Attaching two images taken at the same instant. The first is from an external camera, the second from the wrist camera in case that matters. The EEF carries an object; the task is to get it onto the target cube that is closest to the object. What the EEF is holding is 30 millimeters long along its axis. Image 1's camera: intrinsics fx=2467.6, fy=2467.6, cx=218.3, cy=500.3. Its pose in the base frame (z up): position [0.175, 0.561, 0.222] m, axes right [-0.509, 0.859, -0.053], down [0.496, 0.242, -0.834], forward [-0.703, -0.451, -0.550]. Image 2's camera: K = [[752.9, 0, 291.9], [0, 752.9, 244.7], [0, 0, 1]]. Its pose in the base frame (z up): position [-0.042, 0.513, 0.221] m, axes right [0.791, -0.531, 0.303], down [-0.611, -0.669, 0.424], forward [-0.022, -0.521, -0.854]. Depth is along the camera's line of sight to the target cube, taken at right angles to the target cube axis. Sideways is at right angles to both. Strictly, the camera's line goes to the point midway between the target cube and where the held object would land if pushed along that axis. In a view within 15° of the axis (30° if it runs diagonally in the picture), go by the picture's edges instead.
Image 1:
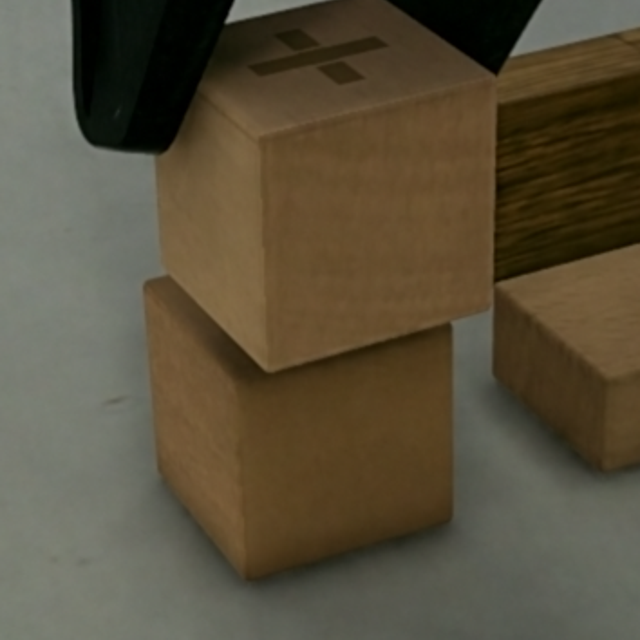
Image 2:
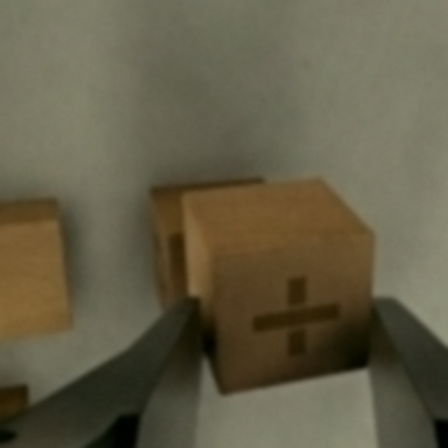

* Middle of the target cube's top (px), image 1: [294, 300]
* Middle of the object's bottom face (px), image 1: [323, 290]
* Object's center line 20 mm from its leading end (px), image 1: [320, 137]
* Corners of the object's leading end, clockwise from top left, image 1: [158, 268], [374, 212], [495, 312], [266, 377]
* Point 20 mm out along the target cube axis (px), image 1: [288, 156]
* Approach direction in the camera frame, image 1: [0.05, 0.83, 0.55]
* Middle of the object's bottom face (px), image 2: [255, 247]
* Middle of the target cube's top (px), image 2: [235, 286]
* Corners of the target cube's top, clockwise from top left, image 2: [167, 234], [299, 220], [295, 332], [172, 350]
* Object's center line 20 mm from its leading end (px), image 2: [281, 291]
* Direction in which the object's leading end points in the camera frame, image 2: [-0.30, -0.42, 0.86]
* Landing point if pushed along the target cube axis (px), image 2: [244, 231]
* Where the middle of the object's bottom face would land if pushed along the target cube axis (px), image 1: [325, 353]
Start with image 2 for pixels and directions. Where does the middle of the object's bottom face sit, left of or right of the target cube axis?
Right
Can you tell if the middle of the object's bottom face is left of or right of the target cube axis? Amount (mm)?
8.1 mm right
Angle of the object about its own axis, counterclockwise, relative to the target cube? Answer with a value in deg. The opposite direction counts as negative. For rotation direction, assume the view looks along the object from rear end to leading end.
2
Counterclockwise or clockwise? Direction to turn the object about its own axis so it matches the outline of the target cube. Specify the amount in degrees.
2° clockwise
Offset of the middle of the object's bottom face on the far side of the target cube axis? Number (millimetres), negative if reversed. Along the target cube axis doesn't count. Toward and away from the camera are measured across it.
-11.5
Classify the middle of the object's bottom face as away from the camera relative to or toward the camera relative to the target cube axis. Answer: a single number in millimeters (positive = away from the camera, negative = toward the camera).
-11.5
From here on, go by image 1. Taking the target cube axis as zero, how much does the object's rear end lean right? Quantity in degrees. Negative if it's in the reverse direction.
1
